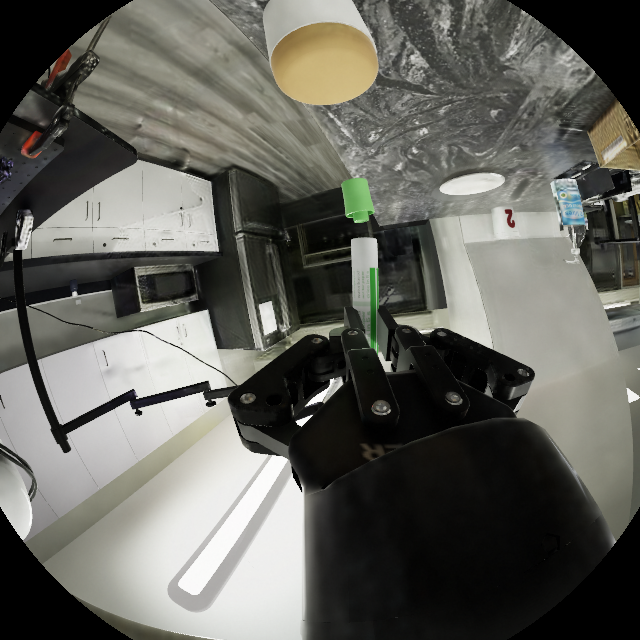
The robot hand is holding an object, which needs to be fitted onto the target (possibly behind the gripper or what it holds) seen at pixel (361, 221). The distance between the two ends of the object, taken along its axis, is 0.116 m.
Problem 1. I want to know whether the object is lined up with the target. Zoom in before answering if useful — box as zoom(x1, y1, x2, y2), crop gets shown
zoom(300, 210, 400, 310)
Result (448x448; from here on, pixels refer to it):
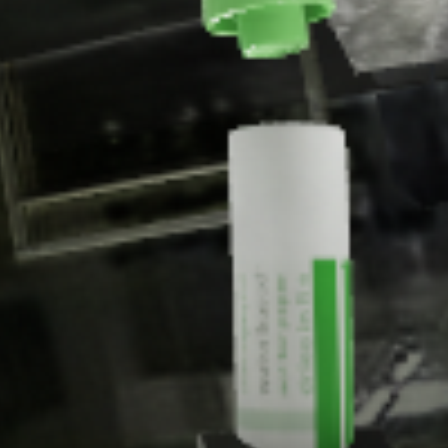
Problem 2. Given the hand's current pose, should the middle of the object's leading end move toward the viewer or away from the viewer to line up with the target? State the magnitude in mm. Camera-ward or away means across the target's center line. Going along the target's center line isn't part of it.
Hard to tell from this view: probably between 7.0 mm toward and 7.0 mm away. I'd look again from closer, or from another side.
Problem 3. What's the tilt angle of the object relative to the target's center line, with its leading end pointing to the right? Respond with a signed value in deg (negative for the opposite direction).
7
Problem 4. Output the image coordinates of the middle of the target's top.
[276, 50]
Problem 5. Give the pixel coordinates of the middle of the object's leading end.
[286, 130]
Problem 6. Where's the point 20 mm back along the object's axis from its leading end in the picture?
[291, 267]
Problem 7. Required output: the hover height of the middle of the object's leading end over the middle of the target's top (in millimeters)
11.1
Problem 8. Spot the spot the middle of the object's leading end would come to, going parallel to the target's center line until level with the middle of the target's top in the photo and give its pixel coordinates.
[273, 57]
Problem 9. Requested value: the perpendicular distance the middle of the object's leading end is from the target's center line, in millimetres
4.8
